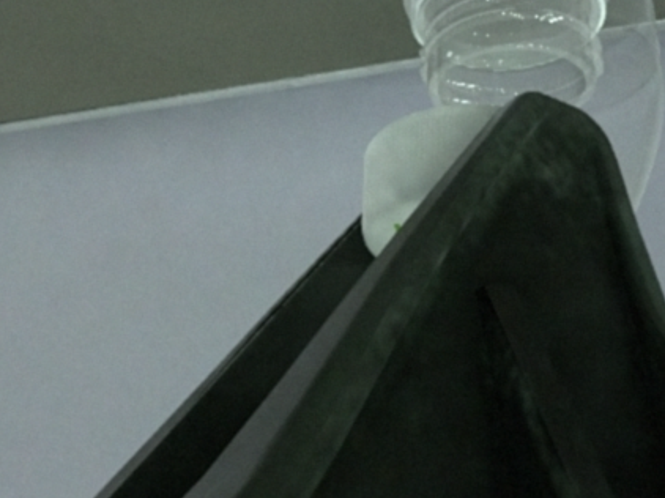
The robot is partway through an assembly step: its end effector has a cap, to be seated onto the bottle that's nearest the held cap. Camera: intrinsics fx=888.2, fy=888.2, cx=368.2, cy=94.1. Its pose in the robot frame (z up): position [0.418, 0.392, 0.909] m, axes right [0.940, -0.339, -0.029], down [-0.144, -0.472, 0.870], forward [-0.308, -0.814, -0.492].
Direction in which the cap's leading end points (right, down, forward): [0.05, -0.81, 0.59]
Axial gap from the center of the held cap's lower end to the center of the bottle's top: 12.2 mm
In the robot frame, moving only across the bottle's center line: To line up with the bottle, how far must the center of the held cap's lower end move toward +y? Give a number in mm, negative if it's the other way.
-1.7
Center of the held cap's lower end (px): [470, 164]
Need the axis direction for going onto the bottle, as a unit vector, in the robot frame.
[0.00, 0.00, -1.00]
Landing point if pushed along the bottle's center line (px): [468, 90]
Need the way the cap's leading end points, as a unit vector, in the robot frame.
[-0.01, -0.11, -0.99]
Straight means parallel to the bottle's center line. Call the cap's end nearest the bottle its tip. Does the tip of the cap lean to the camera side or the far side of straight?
It leans to the far side, by 7°.
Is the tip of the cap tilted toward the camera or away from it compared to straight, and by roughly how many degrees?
Away from the camera, 7°
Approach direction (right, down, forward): [0.03, -0.87, 0.49]
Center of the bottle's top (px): [511, 90]
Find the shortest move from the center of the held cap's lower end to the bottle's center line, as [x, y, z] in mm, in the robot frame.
[6.0, -1.7, 0.0]
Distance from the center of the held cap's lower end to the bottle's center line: 6.3 mm
